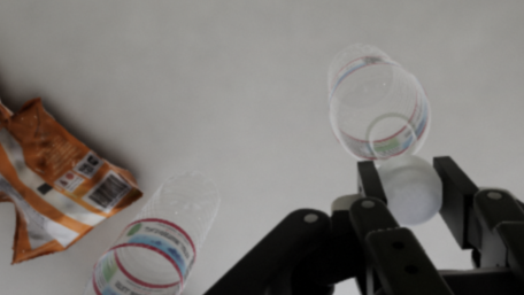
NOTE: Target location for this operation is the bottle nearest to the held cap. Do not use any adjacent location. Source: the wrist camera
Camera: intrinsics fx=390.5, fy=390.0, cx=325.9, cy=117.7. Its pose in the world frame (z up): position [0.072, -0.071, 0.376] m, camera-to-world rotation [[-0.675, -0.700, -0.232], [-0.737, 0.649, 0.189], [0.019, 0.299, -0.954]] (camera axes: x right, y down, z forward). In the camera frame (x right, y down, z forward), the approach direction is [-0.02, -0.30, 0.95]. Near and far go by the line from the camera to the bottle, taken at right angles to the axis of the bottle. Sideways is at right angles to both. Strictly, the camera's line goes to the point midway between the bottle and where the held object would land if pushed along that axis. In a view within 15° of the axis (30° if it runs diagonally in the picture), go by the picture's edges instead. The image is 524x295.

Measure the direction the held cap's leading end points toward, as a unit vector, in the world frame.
[-0.04, 0.02, -1.00]
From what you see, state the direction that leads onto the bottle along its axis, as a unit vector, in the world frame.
[0.00, 0.00, -1.00]
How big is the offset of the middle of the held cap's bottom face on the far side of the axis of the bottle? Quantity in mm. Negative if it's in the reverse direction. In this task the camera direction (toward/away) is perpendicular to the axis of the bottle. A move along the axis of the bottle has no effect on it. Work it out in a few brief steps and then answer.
Leading end at (404, 185), bottle at (395, 145)
Gap along the axis ≈ 32.9 mm
Pushed straight on, it lands at (390, 155)
Its miss has a component of 7.3 px away from the camera
Scale that way ≈ 1.83 px/mm
Offset = 7.3 / 1.83 = 4.0 mm
Final answer: 4.0
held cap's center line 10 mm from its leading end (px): (409, 195)
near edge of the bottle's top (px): (386, 126)
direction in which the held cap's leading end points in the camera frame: [-0.01, -0.26, 0.97]
